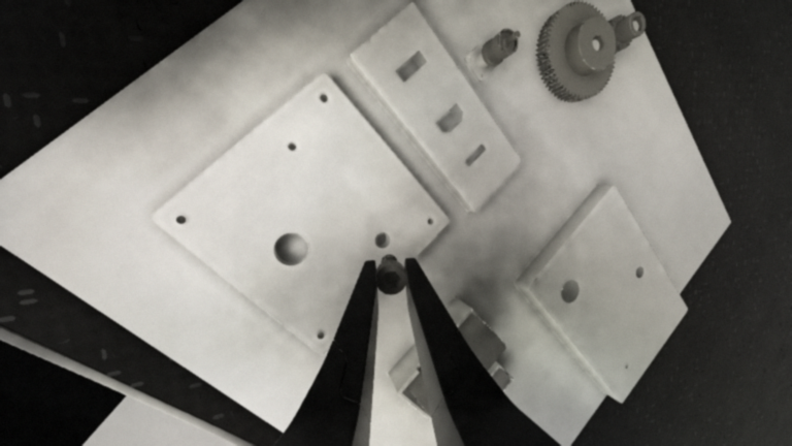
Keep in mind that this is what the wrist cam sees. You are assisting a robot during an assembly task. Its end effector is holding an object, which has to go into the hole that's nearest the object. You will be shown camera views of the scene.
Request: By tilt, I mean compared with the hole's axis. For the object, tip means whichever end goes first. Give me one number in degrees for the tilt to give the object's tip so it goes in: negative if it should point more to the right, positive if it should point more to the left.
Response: +15°
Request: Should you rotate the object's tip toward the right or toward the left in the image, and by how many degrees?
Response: Toward the left, 15°
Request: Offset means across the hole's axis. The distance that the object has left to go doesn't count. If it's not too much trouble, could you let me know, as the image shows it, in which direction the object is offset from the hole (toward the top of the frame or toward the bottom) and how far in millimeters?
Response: Toward the bottom of the frame, 7.4 mm
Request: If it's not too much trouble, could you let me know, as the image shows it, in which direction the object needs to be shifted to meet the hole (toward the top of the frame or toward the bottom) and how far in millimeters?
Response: Toward the top of the frame, 7.4 mm
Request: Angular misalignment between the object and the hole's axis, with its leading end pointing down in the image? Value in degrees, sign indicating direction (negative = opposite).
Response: -2
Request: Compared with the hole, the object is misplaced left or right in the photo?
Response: Left
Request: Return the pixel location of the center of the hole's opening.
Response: (382, 240)
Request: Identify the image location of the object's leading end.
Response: (389, 262)
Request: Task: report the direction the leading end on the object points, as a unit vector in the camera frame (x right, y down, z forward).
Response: [-0.06, -0.12, 0.99]
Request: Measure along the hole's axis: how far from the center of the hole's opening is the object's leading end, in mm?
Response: 23.3 mm
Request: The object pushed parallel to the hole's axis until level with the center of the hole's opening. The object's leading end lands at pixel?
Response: (377, 253)
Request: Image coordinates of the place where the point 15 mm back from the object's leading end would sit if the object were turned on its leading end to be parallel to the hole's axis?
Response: (398, 269)
